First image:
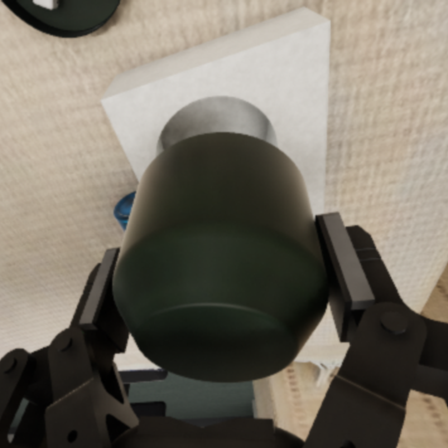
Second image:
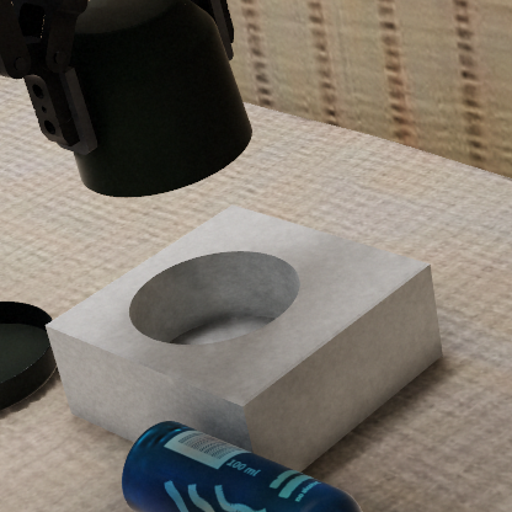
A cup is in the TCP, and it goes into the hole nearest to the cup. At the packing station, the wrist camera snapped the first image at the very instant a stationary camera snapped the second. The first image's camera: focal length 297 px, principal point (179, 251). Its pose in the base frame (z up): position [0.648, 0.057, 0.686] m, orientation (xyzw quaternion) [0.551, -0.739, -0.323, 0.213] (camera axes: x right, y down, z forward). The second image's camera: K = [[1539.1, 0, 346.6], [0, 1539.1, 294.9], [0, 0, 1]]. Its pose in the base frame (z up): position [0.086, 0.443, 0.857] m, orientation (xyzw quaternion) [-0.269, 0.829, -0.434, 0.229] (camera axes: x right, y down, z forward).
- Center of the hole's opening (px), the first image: (215, 160)
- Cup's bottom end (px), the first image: (218, 214)
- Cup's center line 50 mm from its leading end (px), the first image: (215, 305)
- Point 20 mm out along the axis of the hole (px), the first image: (217, 176)
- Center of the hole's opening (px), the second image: (214, 295)
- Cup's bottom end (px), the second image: (165, 150)
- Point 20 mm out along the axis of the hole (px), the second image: (205, 257)
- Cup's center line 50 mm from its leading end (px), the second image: (132, 45)
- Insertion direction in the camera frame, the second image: [0.15, 0.84, 0.52]
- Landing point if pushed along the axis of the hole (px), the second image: (198, 289)
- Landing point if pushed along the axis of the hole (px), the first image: (212, 144)

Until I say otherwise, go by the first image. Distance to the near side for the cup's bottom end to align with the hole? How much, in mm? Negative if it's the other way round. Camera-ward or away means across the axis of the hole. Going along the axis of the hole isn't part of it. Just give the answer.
-11.1

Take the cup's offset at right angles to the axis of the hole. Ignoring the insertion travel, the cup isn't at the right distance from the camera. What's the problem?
It's too close to the camera.

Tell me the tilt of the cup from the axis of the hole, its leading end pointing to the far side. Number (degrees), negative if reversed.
1

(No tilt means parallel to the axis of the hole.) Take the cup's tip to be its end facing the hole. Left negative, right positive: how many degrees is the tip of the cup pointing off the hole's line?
4°

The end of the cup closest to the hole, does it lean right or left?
It leans right.

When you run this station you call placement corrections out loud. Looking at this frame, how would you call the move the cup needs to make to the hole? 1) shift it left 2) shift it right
2
